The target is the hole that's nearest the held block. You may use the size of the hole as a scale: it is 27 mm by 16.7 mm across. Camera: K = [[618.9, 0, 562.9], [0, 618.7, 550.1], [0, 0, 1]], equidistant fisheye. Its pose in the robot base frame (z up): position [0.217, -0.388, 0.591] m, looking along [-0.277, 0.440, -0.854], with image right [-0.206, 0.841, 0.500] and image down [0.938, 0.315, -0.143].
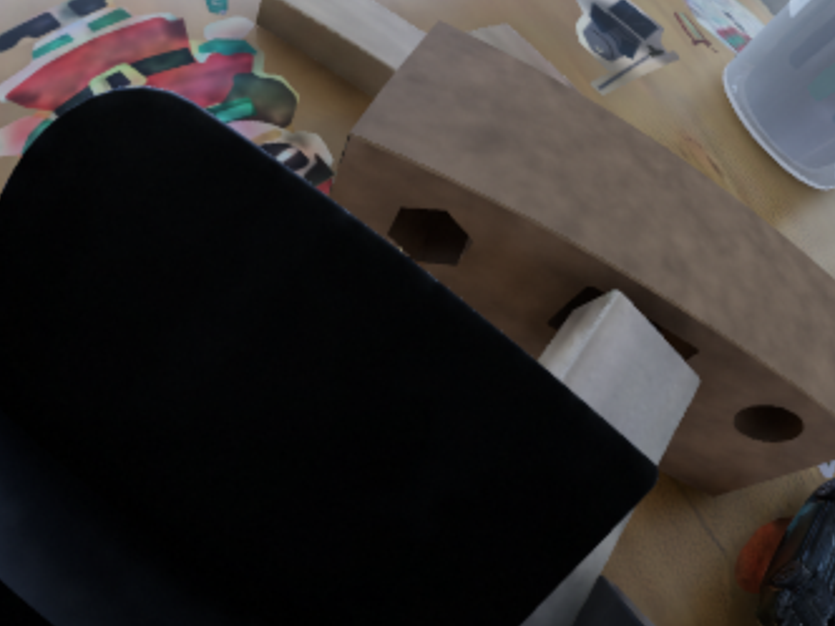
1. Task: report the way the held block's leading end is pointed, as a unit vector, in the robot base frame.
[-0.96, 0.25, 0.11]

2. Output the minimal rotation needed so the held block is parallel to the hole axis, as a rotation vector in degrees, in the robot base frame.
[0, -6, 15]

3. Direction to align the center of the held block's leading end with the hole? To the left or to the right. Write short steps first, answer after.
Leading end at (637, 344), hole at (622, 336)
Gap along the axis ≈ 4.4 mm
Pushed straight in, it lands at (640, 326)
Its miss has a component of 15.5 px to the right
Scale that way ≈ 5.13 px/mm
Offset = 15.5 / 5.13 = 3.0 mm
Answer: left

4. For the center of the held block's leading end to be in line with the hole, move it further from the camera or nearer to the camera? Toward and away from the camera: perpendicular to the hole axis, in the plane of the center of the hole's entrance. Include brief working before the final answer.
Leading end at (637, 344), hole at (622, 336)
Gap along the axis ≈ 4.4 mm
Pushed straight in, it lands at (640, 326)
Its miss has a component of 12.8 px nearer to the camera
Scale that way ≈ 3.04 px/mm
Offset = 12.8 / 3.04 = 4.2 mm
Answer: further

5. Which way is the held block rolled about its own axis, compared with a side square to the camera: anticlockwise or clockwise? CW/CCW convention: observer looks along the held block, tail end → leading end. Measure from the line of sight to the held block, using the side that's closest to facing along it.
clockwise

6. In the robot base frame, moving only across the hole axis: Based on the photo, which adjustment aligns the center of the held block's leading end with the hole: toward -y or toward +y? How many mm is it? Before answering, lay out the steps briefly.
Move to the right ≈ -3.0 mm, along [0.00, 0.87, 0.49]
Move further from the camera ≈ 4.2 mm, along [0.00, 0.49, -0.87]
y: -3.0 × 0.87 + 4.2 × 0.49 = -0.6 mm
Answer: -y, 0.6 mm

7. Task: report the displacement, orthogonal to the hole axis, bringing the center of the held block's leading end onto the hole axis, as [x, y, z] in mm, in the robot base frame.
[0.0, -0.6, -5.2]

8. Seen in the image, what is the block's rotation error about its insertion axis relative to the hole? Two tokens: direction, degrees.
clockwise 8

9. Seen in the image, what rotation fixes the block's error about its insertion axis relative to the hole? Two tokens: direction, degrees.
anticlockwise 8

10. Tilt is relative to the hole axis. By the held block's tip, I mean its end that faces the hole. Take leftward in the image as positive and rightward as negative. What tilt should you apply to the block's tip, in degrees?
16°

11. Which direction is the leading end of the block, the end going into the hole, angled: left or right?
right
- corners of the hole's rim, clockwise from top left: (544, 323), (588, 284), (701, 351), (650, 380)
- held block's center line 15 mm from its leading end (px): (602, 402)
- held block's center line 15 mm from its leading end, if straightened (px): (624, 411)
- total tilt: 16 degrees
